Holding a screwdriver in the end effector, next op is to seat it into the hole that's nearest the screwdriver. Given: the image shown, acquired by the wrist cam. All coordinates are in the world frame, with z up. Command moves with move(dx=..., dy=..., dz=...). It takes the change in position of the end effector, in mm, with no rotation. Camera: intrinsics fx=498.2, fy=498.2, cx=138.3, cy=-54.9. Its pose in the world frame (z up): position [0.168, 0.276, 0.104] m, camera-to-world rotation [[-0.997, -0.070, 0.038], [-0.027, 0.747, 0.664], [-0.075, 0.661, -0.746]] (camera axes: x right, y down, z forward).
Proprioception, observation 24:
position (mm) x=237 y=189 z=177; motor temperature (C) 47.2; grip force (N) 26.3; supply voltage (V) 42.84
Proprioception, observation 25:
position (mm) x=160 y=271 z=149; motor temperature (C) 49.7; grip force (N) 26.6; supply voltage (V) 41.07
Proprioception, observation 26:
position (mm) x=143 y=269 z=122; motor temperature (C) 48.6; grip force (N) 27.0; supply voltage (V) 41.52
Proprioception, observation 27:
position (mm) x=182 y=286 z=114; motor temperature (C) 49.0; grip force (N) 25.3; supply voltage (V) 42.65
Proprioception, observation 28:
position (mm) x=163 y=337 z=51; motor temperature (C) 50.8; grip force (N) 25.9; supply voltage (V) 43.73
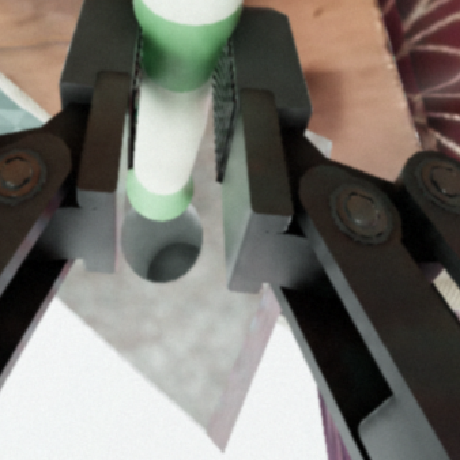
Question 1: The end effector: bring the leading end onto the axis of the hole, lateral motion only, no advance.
move(dx=1, dy=0, dz=6)

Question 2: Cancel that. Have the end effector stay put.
move(dx=0, dy=0, dz=0)

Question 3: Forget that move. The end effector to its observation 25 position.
move(dx=-3, dy=-66, dz=98)
